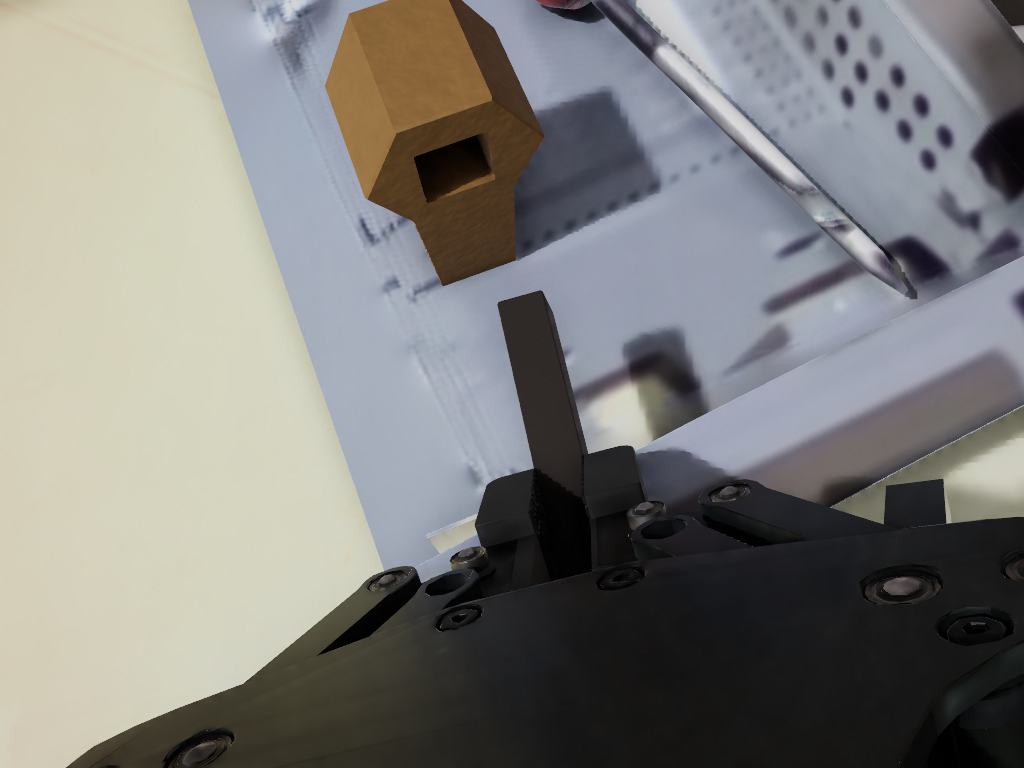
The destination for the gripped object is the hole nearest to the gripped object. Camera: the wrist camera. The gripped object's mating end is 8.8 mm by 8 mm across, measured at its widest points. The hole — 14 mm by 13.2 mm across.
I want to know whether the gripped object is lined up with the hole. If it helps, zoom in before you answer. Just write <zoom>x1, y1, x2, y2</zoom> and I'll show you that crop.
<zoom>210, 0, 730, 520</zoom>
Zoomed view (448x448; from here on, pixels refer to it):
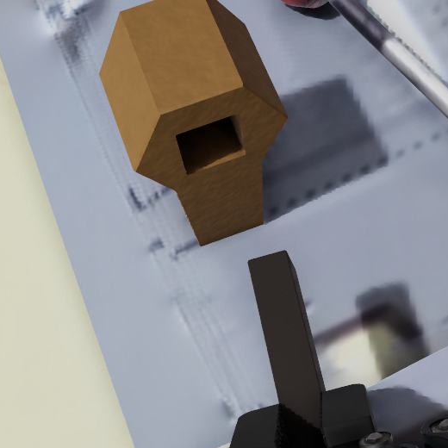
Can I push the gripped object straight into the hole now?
Not yet. Swing the gripped object's back end 9 degrees to the right, pivoting on its leading end. Turn it 10 degrees clockwise, as seen from its back end. Shift the gripped object 1.9 mm to the left and 2.5 mm nearer to the camera. Then guide it straight in.
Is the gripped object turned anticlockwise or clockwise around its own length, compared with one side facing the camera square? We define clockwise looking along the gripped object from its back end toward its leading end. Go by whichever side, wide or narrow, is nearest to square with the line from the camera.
anticlockwise
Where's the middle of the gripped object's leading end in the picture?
[271, 264]
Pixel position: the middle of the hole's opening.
[212, 145]
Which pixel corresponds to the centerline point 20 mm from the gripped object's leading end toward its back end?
[292, 359]
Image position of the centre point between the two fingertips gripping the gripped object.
[314, 443]
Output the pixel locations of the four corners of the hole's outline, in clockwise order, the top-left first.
[175, 135], [239, 113], [245, 154], [186, 175]
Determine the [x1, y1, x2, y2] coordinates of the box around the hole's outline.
[175, 113, 245, 175]
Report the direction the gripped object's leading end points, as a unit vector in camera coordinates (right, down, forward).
[-0.19, -0.90, 0.39]
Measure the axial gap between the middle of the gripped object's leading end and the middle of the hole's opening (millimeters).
28.7
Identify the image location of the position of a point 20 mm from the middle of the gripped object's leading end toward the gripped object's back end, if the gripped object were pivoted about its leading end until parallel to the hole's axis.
[309, 354]
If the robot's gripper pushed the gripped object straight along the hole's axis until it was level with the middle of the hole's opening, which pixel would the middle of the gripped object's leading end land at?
[223, 148]
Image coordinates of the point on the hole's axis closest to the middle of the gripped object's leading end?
[260, 262]
